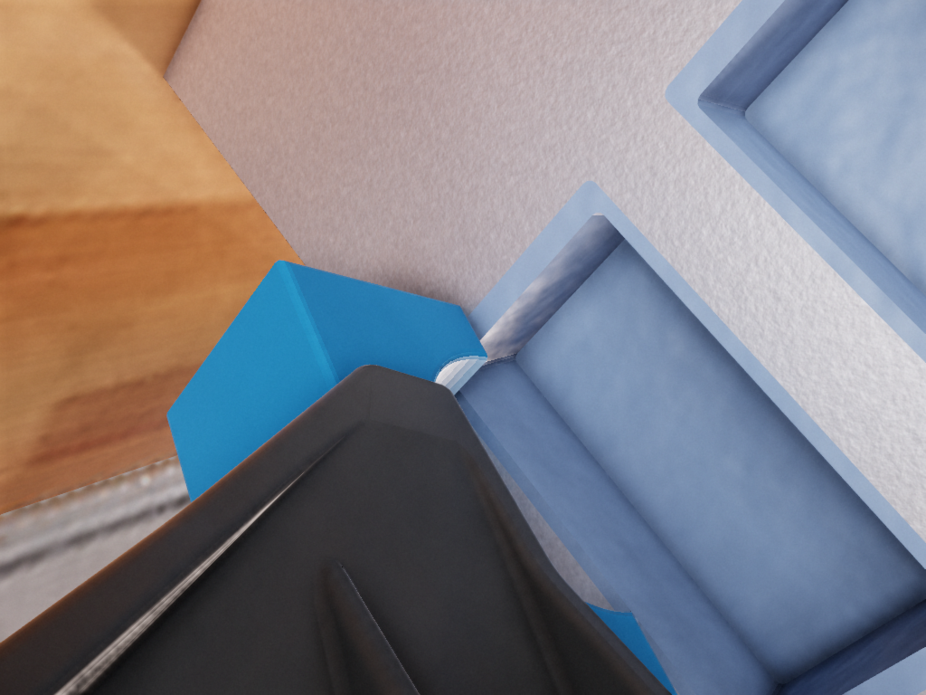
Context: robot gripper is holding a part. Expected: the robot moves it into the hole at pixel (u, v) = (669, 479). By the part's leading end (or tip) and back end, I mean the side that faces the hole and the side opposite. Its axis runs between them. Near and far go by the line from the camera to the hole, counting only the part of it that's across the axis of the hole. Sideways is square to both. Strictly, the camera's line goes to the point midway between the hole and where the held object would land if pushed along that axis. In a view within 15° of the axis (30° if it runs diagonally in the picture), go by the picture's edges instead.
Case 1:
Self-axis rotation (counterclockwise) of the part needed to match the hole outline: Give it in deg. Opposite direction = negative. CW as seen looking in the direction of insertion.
-1
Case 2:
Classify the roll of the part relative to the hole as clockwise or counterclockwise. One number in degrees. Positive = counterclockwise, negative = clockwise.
1
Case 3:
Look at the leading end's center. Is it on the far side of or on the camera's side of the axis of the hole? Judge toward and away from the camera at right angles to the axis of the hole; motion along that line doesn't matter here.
Far side
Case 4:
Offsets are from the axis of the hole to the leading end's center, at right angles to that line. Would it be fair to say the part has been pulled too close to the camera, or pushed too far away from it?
pushed
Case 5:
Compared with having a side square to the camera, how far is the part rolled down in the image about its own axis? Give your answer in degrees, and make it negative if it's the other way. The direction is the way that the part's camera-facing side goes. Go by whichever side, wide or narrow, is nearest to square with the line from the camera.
-32
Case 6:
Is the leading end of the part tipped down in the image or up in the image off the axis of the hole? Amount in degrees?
19° down
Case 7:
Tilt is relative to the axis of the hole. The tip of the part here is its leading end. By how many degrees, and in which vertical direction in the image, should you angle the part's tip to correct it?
19° up
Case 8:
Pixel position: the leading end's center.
(482, 541)
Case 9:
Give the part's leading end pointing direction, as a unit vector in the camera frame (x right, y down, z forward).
[0.69, 0.14, 0.71]
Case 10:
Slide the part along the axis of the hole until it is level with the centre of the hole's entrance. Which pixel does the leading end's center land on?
(523, 518)
